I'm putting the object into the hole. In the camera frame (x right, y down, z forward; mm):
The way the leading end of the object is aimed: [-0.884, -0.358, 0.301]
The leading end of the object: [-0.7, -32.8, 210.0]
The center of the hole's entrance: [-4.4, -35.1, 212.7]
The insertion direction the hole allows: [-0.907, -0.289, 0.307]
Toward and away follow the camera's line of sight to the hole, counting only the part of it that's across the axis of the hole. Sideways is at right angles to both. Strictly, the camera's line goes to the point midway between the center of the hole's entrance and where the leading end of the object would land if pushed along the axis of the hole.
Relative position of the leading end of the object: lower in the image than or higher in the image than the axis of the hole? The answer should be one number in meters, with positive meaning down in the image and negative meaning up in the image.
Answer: +0.0009
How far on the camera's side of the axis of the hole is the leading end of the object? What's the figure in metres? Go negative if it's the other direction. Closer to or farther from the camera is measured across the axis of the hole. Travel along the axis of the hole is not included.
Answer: +0.0015
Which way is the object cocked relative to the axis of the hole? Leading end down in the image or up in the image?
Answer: up
